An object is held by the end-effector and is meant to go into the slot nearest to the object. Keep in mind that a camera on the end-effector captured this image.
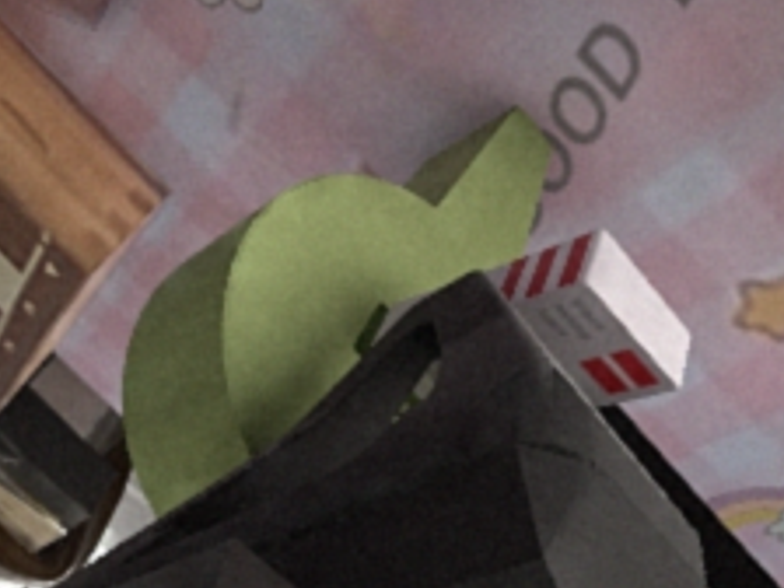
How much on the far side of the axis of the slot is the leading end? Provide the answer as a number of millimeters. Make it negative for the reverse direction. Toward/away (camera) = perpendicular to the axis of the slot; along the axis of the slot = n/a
-0.4
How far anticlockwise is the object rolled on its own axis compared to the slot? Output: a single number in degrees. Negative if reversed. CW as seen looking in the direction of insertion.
5
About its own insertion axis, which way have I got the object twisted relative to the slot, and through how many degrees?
Counterclockwise, through 5 degrees.
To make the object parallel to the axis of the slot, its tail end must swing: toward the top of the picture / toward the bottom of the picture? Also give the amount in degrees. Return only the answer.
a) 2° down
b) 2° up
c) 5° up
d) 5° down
c
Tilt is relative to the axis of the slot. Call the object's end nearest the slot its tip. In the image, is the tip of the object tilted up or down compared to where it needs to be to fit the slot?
up
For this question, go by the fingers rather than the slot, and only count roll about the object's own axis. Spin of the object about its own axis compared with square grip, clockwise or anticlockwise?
anticlockwise
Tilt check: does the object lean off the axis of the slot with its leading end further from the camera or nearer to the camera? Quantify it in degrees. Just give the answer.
further, 6°
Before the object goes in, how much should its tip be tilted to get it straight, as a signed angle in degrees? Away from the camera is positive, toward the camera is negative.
-6°
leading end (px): (426, 371)
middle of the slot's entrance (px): (416, 375)
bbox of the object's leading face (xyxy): [365, 303, 480, 436]
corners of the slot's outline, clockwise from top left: (380, 299), (473, 399), (453, 449), (352, 348)
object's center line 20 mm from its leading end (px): (509, 349)
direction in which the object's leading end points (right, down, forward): [-0.73, 0.33, 0.60]
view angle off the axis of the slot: 49°
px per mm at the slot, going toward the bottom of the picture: 5.6
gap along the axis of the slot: 2.8 mm
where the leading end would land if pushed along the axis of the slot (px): (415, 375)
